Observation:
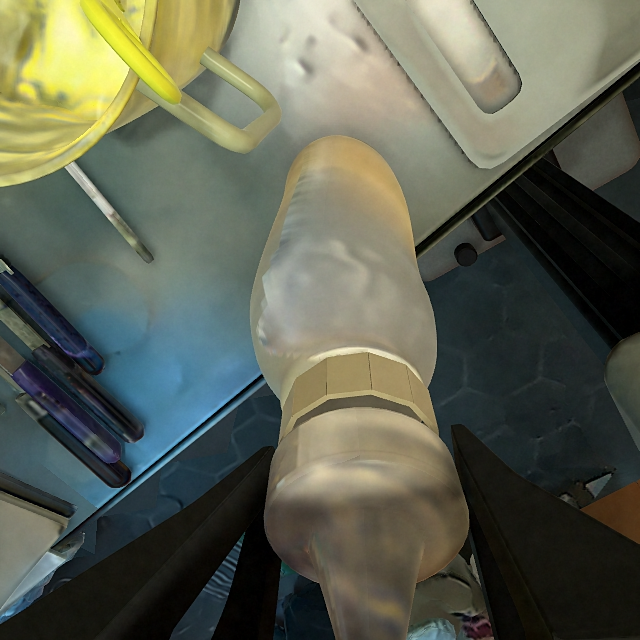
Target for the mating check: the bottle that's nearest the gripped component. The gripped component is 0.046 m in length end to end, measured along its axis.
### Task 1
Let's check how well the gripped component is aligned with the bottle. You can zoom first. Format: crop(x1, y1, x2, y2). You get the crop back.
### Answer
crop(220, 270, 590, 640)
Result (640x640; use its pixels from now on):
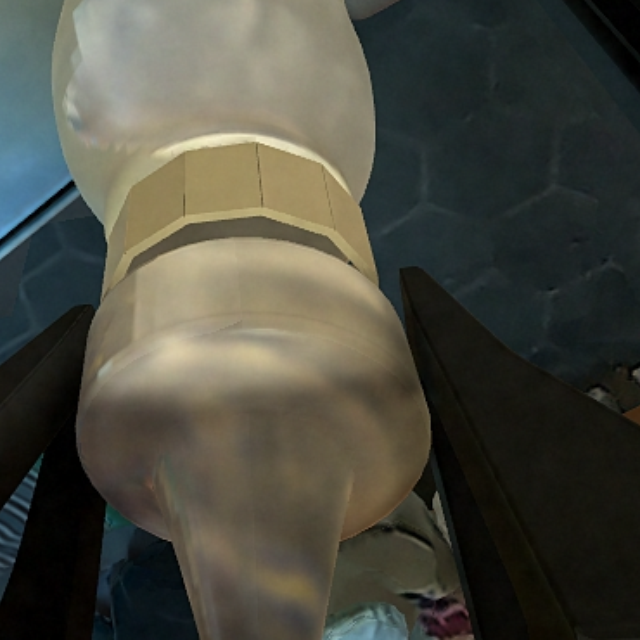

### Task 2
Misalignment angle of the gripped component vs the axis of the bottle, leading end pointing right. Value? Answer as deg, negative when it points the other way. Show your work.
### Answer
Leading end at (244, 351)
30 mm back along its center line: (240, 561)
If it were straight, that would be at (256, 563)
The difference has a component of 16.1 px left
At about 9.14 px/mm, that's 16.1 / 9.14 = 1.8 mm
Its rear end leans asin(1.8 / 30) = 3° that way, so its leading end points right
Answer: 3

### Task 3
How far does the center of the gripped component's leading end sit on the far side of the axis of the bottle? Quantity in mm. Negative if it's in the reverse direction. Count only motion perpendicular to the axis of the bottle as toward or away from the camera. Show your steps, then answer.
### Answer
Leading end at (244, 351), bottle at (241, 317)
Gap along the axis ≈ 2.4 mm
Pushed straight on, it lands at (243, 338)
Its miss has a component of 20.5 px to the far side
Scale that way ≈ 5.09 px/mm
Offset = 20.5 / 5.09 = 4.0 mm
Answer: 4.0

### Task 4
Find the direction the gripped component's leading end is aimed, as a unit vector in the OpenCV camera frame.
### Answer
[0.08, -0.51, 0.86]

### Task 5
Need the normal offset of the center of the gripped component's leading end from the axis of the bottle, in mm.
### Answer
4.0
